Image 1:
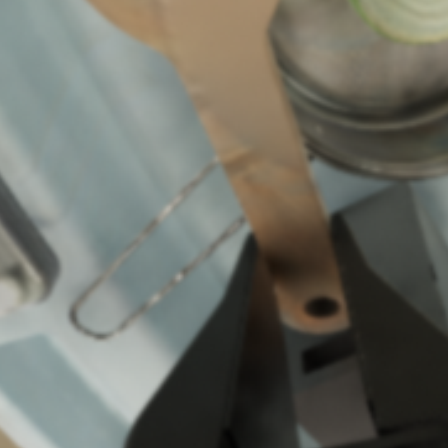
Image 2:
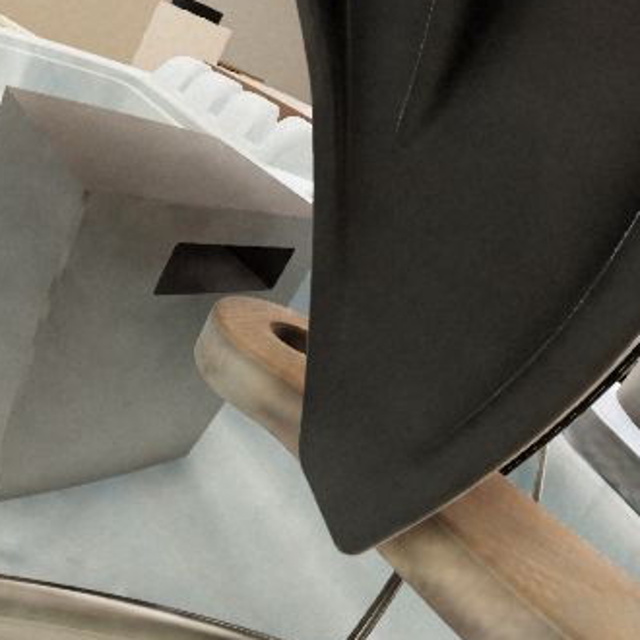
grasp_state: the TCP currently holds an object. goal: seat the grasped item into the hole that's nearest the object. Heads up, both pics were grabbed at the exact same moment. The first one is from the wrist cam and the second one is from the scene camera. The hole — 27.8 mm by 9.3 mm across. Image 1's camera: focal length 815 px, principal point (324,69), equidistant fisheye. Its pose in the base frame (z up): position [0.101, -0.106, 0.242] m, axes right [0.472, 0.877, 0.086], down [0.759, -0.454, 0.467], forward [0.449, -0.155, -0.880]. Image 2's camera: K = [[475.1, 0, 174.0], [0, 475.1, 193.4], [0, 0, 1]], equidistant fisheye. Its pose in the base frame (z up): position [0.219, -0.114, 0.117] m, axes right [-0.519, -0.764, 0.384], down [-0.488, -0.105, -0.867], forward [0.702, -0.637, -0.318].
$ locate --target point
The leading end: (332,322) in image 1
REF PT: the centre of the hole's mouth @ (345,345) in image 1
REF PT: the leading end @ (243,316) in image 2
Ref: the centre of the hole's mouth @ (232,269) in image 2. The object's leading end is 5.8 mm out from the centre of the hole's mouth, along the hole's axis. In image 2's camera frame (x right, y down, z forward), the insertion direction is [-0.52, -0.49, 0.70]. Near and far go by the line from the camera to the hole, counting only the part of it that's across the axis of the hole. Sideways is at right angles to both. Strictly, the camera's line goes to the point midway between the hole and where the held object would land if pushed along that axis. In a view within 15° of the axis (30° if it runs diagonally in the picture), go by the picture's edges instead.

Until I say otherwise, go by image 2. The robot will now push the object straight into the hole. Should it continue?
No. Tilt the object's back end 17° further from the camera, pivoting on its leading end. Turn it 4° anticlockwise, as seen from its back end. Move the object 3.9 mm to the right and 3.0 mm nearer to the camera. Then slide it straight in.

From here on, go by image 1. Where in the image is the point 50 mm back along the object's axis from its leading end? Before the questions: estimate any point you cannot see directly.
(286,210)

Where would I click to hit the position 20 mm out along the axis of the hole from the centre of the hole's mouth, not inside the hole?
(311,303)

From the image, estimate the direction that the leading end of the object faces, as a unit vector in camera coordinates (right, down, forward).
[0.22, 0.75, 0.62]

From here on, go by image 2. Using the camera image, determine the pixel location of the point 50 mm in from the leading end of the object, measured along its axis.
(492,553)

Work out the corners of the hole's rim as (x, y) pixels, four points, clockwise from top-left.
(176,242), (296,247), (272,289), (151,295)

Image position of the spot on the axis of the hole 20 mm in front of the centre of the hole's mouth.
(317,354)

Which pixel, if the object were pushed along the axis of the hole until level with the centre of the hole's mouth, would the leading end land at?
(221,293)

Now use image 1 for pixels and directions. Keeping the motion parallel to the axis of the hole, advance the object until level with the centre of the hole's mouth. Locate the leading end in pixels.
(341,334)
